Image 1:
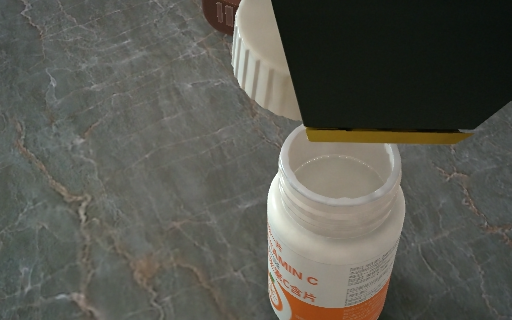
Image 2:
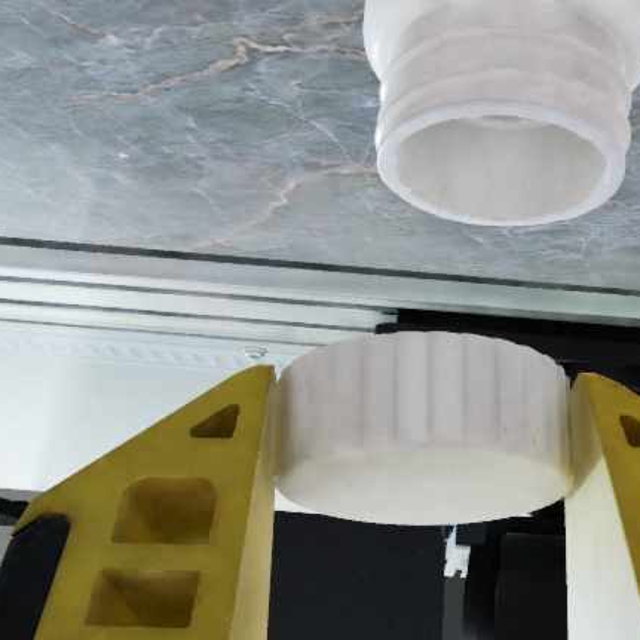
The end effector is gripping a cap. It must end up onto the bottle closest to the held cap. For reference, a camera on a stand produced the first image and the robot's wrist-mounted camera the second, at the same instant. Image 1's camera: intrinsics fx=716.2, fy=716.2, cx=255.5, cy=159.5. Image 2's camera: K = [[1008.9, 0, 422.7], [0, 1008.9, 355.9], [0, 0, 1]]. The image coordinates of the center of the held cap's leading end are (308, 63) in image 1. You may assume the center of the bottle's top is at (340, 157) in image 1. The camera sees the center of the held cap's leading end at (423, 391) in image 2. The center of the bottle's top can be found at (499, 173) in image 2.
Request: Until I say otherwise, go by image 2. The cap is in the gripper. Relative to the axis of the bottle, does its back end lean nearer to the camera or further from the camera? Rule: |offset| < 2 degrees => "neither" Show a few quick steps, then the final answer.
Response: Leading end at (423, 391)
10 mm back along its center line: (423, 457)
If it were straight, that would be at (417, 459)
The difference has a component of 1.3 px nearer to the camera
At about 1.52 px/mm, that's 1.3 / 1.52 = 0.9 mm
Its back end leans asin(0.9 / 10) = 5° that way, so its leading end points further from the camera
So: nearer
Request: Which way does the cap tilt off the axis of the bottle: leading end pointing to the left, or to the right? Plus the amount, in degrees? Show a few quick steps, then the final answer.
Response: Leading end at (423, 391)
10 mm back along its center line: (423, 457)
If it were straight, that would be at (417, 459)
The difference has a component of 5.8 px to the right
At about 7.13 px/mm, that's 5.8 / 7.13 = 0.8 mm
Its back end leans asin(0.8 / 10) = 5° that way, so its leading end points to the left
So: left, 5 degrees
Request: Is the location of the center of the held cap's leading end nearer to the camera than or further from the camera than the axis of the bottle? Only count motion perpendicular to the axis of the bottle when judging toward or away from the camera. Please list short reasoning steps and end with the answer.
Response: Image 2: leading end at (423, 391), bottle at (499, 173)
Image 1: leading end at (308, 63), bottle at (340, 157)
Let g be the gap along the axis, d the offset away from image 2's camera, and s the offset to the right in image 2
s ≈ -8.7 mm
In image 2 it looks 31.2 mm out along the axis: 0.88 g + 0.48 d + 0.02 s = 31.2
In image 1 it looks -11.3 mm across the axis (right is positive): -0.95 d + 0.33 s = -11.3
Solving: g = 30.8 mm, d = 8.9 mm
So: further
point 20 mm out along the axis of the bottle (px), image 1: (345, 109)
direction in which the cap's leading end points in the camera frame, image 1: [-0.08, 0.60, 0.80]
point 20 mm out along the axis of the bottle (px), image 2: (491, 303)
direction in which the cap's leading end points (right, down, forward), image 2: [0.00, -0.92, 0.39]
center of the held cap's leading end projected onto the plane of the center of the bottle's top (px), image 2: (439, 198)
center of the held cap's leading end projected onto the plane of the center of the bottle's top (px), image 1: (304, 140)
